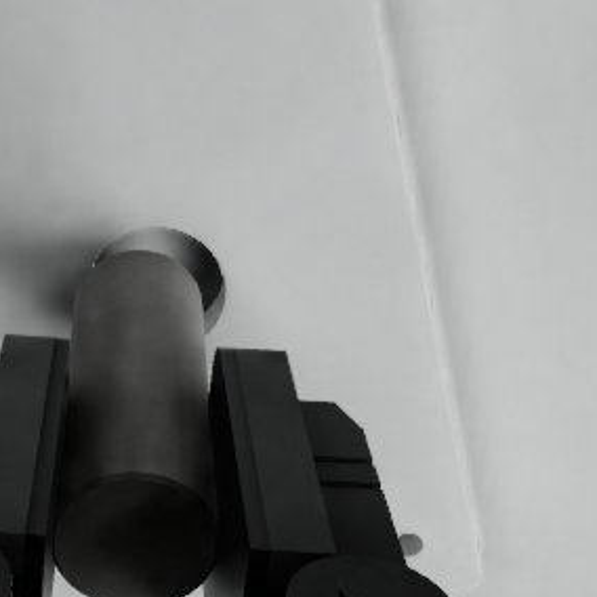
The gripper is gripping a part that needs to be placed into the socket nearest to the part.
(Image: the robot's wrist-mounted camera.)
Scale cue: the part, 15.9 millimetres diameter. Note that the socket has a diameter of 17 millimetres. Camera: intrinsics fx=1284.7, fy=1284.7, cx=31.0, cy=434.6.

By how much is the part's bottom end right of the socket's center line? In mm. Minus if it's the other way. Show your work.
Leading end at (137, 307), socket at (155, 292)
Gap along the axis ≈ 3.3 mm
Pushed straight in, it lands at (139, 296)
Its miss has a component of 15.7 px left
Scale that way ≈ 7.89 px/mm
Offset = 15.7 / 7.89 = 2.0 mm
Answer: -2.0
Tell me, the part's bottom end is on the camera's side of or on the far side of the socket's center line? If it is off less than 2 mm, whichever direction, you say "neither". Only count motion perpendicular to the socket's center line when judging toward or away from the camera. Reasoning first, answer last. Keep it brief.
Leading end at (137, 307), socket at (155, 292)
Gap along the axis ≈ 3.3 mm
Pushed straight in, it lands at (139, 296)
Its miss has a component of 6.2 px away from the camera
Scale that way ≈ 7.24 px/mm
Offset = 6.2 / 7.24 = 0.9 mm
Answer: neither
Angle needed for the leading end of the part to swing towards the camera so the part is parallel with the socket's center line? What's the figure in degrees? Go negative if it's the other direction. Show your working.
If it were straight, the part would be seen about 24° from end-on
It's seen about 27° from end-on
Its tail end leans 27 - 24 = 3° away from the camera, so its leading end points towards the camera
Answer: -3
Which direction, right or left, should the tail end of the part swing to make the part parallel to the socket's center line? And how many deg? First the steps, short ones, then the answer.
Leading end at (137, 307)
30 mm back along its center line: (136, 435)
If it were straight, that would be at (120, 424)
The difference has a component of 16.8 px right
At about 9.52 px/mm, that's 16.8 / 9.52 = 1.8 mm
Its tail end leans asin(1.8 / 30) = 3° that way, so its leading end points left
Answer: left, 3°
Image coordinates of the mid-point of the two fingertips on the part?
(135, 456)
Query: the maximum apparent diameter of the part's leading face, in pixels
128 px
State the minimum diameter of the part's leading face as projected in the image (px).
114 px
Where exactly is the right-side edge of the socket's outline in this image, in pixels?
(224, 300)
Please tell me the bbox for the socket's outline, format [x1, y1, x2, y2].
[88, 228, 224, 353]
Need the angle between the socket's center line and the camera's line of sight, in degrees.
24°
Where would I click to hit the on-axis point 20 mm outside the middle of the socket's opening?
(147, 363)
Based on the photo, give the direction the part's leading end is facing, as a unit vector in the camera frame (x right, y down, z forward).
[0.08, -0.54, 0.84]
